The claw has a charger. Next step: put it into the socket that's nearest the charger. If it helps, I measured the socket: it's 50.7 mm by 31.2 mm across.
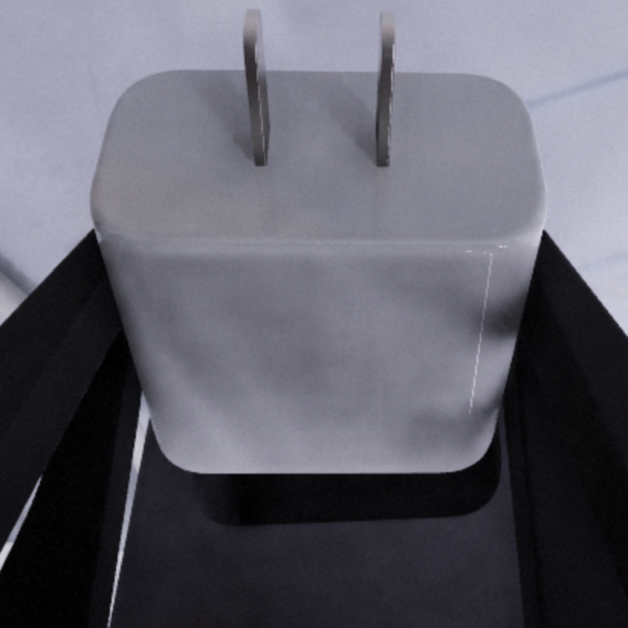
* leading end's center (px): [327, 394]
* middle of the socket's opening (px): [346, 433]
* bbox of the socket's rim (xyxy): [194, 351, 501, 525]
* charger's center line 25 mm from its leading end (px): [325, 286]
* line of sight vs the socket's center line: 30.6 degrees
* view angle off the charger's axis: 32.7 degrees
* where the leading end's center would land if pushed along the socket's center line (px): [346, 459]
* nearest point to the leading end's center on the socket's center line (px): [327, 366]
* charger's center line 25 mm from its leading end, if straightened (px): [297, 289]
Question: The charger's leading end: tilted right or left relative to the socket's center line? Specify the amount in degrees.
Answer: 8.0 degrees left
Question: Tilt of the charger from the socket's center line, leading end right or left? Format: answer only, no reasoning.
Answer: left
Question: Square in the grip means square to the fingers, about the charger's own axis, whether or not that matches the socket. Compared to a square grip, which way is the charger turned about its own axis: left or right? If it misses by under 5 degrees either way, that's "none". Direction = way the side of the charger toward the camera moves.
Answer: none
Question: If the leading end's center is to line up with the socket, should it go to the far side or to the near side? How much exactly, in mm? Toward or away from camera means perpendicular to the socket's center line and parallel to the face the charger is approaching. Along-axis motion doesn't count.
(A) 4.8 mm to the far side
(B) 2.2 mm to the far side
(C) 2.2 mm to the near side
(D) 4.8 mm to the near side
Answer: A
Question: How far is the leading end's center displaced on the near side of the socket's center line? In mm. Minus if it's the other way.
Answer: +4.8
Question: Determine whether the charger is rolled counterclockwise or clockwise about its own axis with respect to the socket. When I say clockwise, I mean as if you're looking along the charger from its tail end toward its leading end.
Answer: counterclockwise
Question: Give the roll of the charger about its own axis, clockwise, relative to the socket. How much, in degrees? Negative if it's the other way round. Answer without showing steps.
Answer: -1.5
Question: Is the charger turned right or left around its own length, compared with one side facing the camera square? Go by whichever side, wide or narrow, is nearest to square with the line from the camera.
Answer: left
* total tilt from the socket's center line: 8.1 degrees
